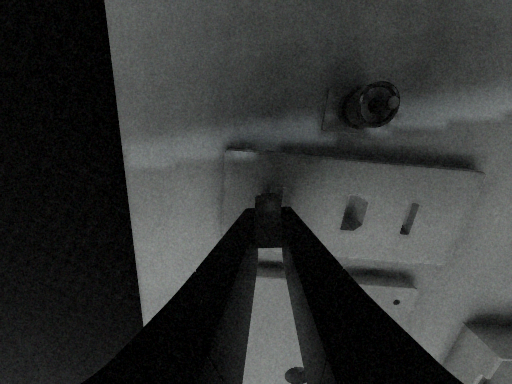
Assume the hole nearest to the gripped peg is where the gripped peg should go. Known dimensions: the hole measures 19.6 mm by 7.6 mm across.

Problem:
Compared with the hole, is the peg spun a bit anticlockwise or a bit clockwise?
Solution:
anticlockwise
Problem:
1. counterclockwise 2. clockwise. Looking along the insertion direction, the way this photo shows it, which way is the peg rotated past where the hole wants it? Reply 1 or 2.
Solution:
1
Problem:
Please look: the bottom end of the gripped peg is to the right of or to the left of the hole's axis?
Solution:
left
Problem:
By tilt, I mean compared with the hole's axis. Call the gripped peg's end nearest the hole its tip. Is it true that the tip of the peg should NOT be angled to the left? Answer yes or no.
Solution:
no
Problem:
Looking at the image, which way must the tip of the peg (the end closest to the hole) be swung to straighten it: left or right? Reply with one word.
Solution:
left
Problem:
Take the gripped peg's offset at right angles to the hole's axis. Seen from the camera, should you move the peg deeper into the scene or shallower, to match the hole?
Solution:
Shallower
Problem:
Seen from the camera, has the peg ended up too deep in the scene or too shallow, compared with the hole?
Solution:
Too deep
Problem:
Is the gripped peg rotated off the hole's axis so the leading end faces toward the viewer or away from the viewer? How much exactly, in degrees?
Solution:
away, 6°
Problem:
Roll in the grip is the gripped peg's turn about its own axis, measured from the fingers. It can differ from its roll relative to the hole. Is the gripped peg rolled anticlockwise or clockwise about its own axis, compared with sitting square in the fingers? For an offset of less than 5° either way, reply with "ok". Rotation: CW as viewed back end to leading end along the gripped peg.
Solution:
ok
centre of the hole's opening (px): [276, 206]
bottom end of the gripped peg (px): [269, 212]
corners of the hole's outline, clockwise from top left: [270, 186], [287, 187], [282, 226], [266, 224]
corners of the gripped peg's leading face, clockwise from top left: [260, 193], [275, 192], [277, 230], [263, 230]
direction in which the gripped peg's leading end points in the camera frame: [0.07, -0.21, 0.97]
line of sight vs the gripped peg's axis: 18°
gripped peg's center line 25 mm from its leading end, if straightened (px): [272, 240]
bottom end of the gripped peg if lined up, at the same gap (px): [276, 207]
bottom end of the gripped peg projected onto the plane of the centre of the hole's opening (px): [269, 211]
